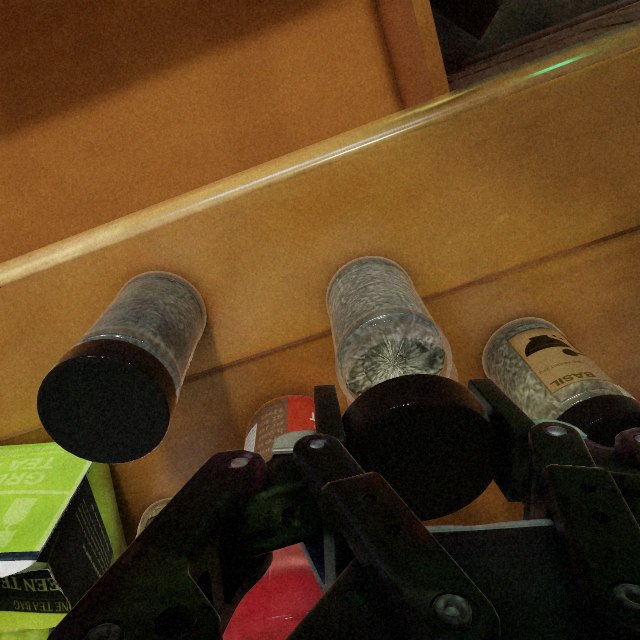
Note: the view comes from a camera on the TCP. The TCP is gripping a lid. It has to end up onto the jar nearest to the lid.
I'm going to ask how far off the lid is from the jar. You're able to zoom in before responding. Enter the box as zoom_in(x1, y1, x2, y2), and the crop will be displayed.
zoom_in(200, 240, 540, 580)
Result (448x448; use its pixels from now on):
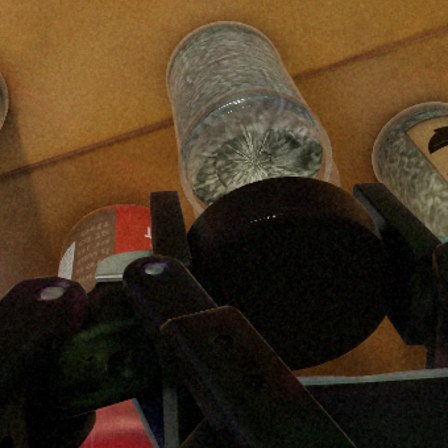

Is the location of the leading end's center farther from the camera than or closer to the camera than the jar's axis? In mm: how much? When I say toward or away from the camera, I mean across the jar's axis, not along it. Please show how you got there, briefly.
Leading end at (278,258), jar at (256,169)
Gap along the axis ≈ 44.0 mm
Pushed straight on, it lands at (246,164)
Its miss has a component of 7.8 px closer to the camera
Scale that way ≈ 3.05 px/mm
Offset = 7.8 / 3.05 = 2.6 mm
=> 2.6 mm closer

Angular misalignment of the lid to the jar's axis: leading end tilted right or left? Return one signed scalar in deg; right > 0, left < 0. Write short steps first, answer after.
Leading end at (278,258)
10 mm back along its center line: (288,289)
If it were straight, that would be at (288,287)
The difference has a component of 1.1 px left
At about 4.73 px/mm, that's 1.1 / 4.73 = 0.2 mm
Its back end leans asin(0.2 / 10) = 1° that way, so its leading end points right
=> 1

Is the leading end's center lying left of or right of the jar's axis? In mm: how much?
2.2 mm left

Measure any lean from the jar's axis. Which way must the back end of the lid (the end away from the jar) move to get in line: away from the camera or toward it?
Toward it

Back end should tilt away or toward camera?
toward

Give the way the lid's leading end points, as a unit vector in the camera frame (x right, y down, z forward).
[-0.05, -0.47, 0.88]

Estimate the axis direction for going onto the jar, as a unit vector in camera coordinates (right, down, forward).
[-0.05, -0.41, 0.91]

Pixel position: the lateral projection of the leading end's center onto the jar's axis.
(291,264)

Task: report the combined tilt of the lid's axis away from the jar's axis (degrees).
4
